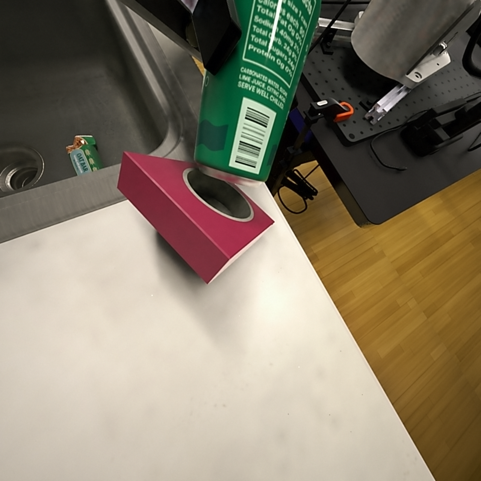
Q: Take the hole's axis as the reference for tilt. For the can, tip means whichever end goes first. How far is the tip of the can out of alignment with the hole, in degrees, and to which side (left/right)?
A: 20 degrees, right
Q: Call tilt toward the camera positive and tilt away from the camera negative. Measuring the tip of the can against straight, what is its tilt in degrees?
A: +11°
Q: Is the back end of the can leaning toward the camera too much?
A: No
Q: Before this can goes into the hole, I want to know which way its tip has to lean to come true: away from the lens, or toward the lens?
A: Away from the lens
